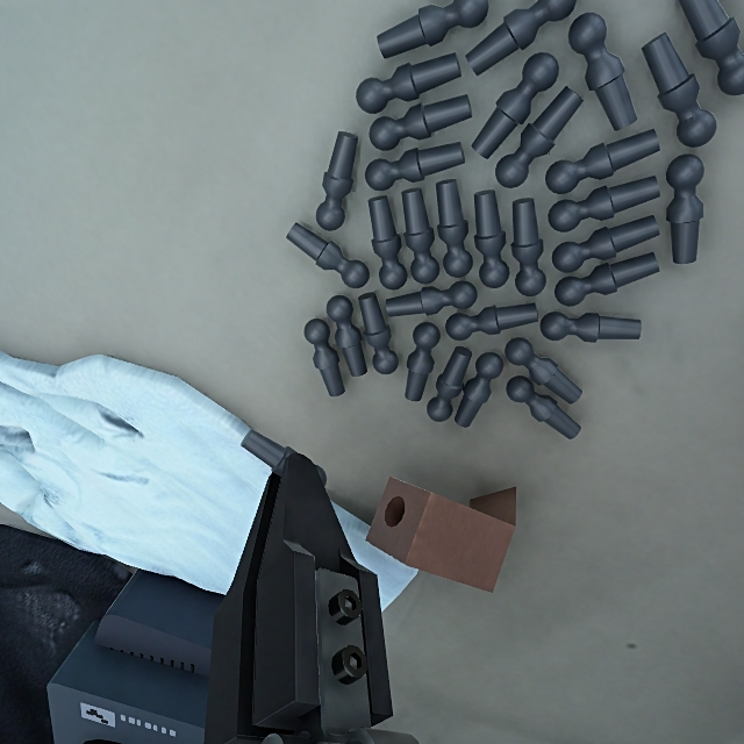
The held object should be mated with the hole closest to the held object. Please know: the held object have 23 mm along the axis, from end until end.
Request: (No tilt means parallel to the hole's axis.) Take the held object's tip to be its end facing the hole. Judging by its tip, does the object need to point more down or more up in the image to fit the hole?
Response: up
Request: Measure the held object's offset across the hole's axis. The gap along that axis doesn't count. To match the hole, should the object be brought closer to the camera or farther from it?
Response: Closer
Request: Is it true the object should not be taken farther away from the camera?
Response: Yes
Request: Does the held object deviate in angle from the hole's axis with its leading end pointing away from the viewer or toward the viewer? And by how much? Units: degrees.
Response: Toward, 10°
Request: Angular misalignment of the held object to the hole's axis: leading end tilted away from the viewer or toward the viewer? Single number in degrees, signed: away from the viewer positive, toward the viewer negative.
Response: -10
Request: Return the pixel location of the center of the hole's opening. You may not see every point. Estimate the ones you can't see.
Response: [394, 511]
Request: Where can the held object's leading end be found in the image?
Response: [324, 486]
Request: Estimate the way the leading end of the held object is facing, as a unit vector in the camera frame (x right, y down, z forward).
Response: [0.78, 0.56, 0.29]
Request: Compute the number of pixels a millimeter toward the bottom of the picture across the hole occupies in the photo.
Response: 3.9
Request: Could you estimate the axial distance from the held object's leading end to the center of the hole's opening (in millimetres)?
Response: 21.0 mm
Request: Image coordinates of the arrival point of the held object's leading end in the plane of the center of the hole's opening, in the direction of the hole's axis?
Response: [389, 510]
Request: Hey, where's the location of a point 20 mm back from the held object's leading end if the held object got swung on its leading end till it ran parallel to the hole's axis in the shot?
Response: [253, 460]
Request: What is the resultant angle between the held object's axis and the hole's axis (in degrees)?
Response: 15°
